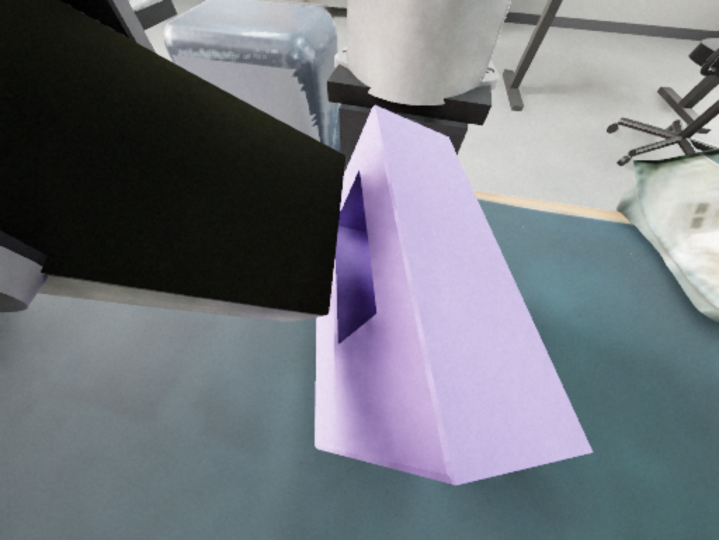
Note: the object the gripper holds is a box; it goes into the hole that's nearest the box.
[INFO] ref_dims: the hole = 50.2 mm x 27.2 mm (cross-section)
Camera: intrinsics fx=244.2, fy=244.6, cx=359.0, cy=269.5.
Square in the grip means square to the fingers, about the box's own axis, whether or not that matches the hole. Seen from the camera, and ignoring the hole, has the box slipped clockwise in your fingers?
Yes

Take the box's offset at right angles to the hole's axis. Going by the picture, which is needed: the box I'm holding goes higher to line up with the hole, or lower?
lower

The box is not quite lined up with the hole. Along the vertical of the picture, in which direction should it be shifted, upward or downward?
Downward

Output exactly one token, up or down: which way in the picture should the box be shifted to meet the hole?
down

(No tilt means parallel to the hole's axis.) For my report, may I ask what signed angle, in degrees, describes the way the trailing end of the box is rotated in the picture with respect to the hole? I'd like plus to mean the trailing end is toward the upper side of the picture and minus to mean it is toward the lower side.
+7°

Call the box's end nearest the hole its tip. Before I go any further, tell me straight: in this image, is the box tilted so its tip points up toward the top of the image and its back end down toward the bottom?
No

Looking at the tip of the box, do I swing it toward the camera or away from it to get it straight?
Toward

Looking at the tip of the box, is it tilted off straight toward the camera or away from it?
Away

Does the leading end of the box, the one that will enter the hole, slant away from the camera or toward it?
away

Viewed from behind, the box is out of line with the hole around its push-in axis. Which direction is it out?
Clockwise
